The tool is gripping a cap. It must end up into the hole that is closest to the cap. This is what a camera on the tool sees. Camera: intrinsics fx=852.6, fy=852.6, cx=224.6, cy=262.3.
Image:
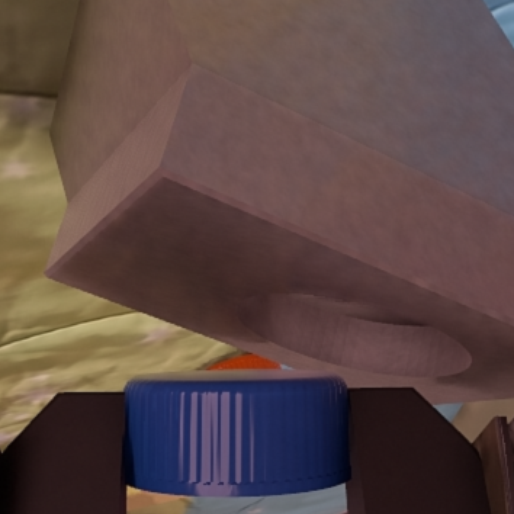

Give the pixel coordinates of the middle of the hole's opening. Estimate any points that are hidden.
(349, 338)
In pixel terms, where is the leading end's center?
(234, 373)
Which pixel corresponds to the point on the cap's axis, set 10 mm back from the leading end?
(236, 445)
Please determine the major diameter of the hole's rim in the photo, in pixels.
241 px
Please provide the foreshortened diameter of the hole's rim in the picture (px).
65 px
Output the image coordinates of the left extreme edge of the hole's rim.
(235, 310)
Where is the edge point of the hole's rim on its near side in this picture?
(366, 304)
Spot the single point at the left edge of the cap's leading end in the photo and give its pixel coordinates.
(126, 375)
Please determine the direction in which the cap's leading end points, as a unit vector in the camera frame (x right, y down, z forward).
[-0.02, -1.00, 0.08]
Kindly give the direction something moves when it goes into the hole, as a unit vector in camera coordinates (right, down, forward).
[0.25, -0.91, 0.32]
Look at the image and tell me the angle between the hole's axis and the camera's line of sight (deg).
74.3°
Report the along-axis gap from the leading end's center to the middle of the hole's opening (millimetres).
9 mm
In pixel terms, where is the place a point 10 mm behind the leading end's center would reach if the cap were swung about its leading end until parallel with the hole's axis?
(216, 443)
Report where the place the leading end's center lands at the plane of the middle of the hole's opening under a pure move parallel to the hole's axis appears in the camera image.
(250, 314)
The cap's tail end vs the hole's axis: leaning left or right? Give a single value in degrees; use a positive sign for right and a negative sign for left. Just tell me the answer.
15.0
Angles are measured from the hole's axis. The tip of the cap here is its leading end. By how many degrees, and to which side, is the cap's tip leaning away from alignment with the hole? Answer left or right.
15.0 degrees, left
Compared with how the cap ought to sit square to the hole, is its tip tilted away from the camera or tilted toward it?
Toward it
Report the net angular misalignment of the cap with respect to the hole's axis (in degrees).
21.4°
